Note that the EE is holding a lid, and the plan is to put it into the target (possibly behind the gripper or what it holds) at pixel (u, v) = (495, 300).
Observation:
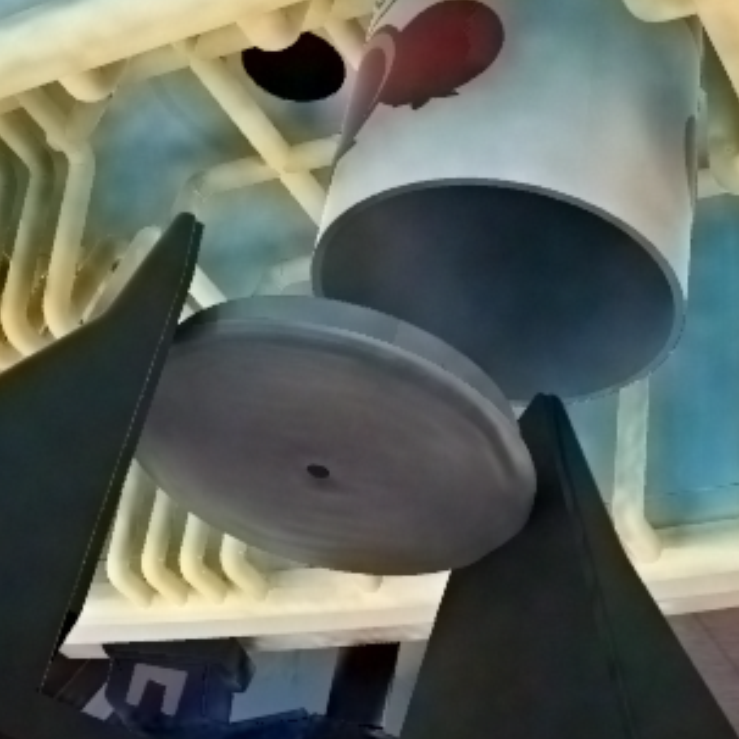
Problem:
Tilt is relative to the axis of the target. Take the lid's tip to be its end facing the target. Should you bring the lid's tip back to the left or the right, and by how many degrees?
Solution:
The left, 3°
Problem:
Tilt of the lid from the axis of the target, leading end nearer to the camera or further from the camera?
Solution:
further
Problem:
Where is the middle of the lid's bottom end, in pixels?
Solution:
[336, 414]
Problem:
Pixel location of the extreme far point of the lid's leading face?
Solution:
[324, 507]
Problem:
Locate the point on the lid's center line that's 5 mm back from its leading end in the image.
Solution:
[325, 451]
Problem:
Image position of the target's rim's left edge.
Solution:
[318, 268]
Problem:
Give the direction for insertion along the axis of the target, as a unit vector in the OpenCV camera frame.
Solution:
[0.17, -0.75, 0.64]
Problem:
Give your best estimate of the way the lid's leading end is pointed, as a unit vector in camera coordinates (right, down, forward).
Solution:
[0.23, -0.71, 0.66]
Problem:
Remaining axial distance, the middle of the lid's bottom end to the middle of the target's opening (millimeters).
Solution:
19.5 mm
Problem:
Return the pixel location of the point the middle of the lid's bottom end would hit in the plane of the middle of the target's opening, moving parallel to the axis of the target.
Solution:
[366, 275]
